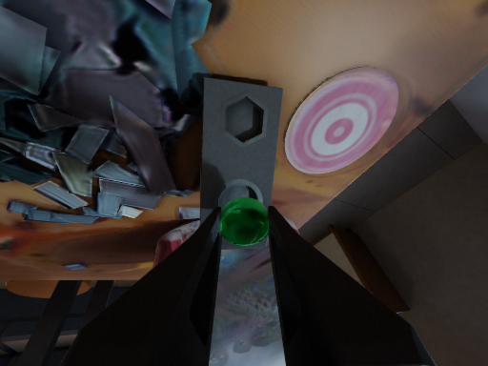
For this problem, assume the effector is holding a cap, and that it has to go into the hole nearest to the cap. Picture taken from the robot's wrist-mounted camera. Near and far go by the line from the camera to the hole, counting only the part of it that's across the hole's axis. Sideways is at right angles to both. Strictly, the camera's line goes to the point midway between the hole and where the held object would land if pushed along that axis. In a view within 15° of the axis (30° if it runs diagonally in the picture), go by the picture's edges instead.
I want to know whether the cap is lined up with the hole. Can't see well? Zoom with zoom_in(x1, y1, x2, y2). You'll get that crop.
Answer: zoom_in(200, 140, 300, 240)
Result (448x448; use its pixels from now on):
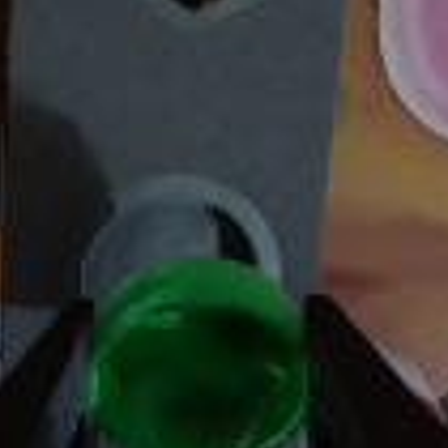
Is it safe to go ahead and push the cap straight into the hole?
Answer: No. Tilt the cap's rear end 16° right and 12° closer to the camera, pivoting on its leading end. Then guide it straight in.
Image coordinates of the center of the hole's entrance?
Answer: (171, 285)
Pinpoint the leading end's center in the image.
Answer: (199, 338)
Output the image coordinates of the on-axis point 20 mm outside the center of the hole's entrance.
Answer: (192, 329)
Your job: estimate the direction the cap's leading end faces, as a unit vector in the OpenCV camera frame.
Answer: [-0.01, -0.49, 0.87]
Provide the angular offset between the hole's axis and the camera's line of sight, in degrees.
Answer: 21°
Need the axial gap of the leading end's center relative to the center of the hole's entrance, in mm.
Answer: 23.1 mm
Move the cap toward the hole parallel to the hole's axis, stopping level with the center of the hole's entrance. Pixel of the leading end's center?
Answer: (173, 286)
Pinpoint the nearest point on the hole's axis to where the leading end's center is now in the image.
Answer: (196, 337)
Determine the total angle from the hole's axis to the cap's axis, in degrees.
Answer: 20°
